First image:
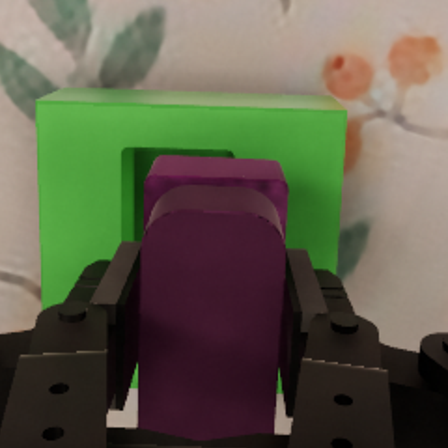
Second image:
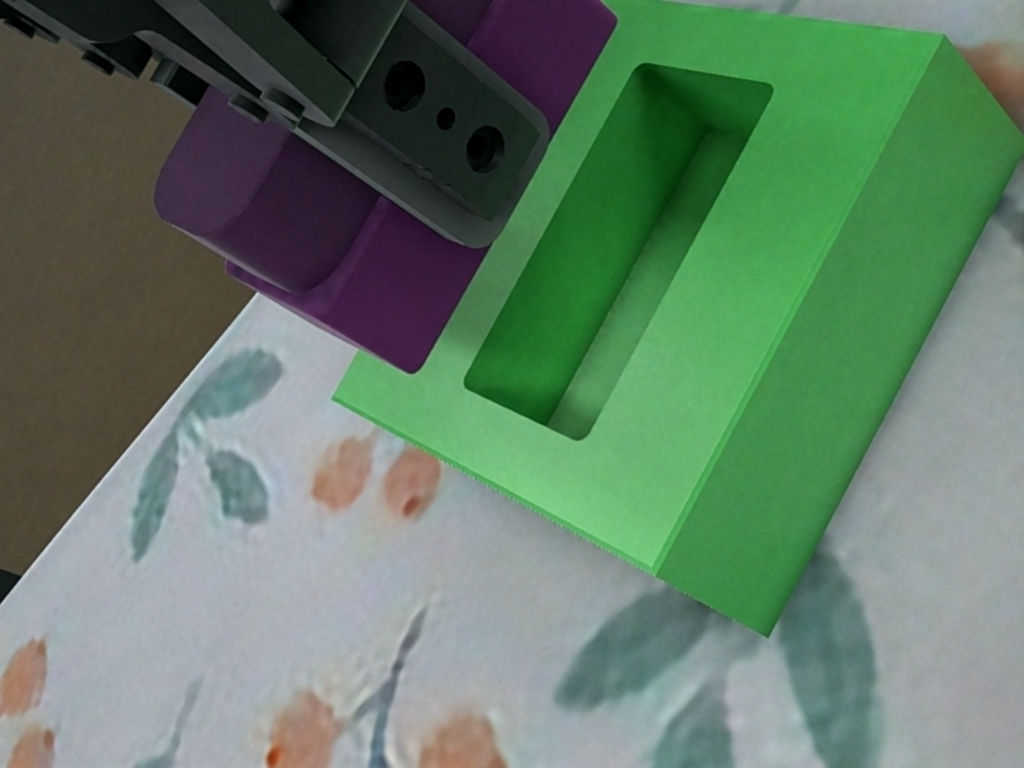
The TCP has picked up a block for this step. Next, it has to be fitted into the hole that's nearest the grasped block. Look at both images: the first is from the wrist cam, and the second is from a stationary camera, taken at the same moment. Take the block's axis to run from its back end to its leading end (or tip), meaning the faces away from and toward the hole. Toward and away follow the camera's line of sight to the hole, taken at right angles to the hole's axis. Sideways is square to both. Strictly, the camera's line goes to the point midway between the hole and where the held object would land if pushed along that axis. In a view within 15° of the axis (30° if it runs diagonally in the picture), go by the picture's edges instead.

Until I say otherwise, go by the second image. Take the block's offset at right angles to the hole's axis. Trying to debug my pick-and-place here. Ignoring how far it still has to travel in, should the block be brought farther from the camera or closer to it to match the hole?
Closer

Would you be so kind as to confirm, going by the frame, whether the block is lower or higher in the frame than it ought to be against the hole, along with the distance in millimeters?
Lower, 6.6 mm

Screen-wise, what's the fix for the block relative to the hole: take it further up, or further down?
Take it further up on the screen.

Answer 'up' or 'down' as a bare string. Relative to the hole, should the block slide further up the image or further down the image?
up
